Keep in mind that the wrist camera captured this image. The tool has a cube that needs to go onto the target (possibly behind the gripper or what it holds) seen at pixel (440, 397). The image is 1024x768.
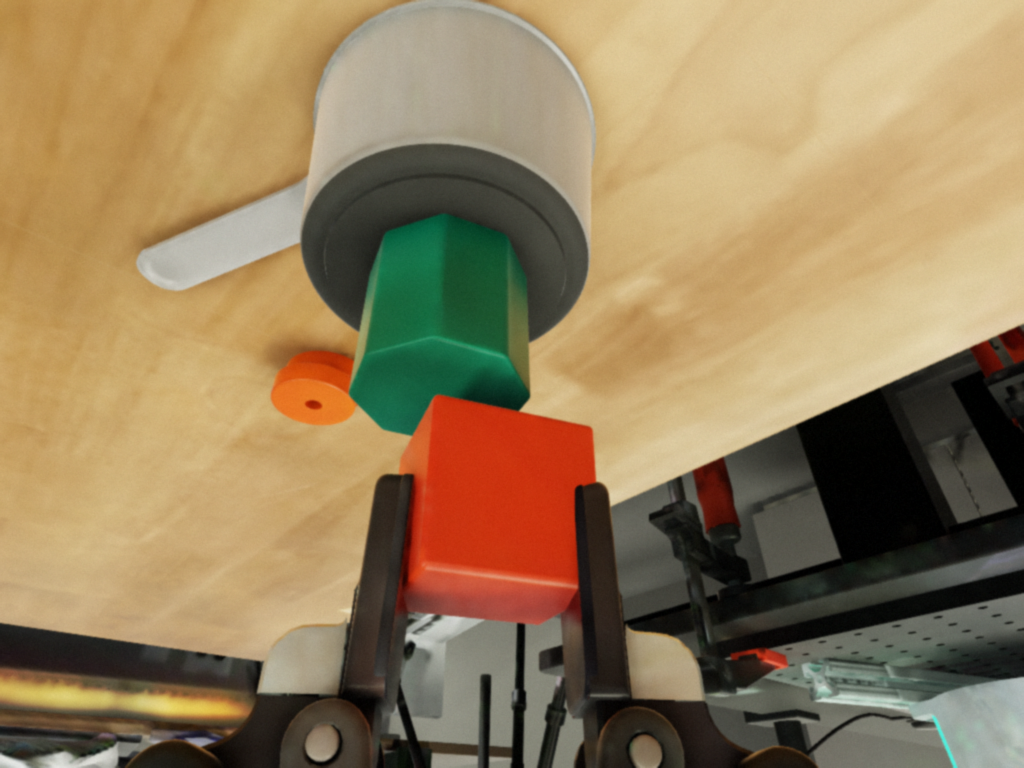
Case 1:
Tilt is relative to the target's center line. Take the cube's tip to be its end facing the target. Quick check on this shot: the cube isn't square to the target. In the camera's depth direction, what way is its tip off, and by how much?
Toward the camera, 2.4°
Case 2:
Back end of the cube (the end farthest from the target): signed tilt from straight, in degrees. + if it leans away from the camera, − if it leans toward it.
2.4°
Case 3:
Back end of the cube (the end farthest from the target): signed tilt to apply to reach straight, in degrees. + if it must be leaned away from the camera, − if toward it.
-2.4°
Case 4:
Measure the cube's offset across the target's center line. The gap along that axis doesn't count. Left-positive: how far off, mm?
-11.7 mm
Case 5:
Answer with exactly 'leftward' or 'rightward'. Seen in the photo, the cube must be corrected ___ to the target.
leftward
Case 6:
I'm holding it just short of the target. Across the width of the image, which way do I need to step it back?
To the left.
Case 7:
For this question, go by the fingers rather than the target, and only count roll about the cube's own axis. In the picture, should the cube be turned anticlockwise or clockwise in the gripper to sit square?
anticlockwise
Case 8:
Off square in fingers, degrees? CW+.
+17.0°
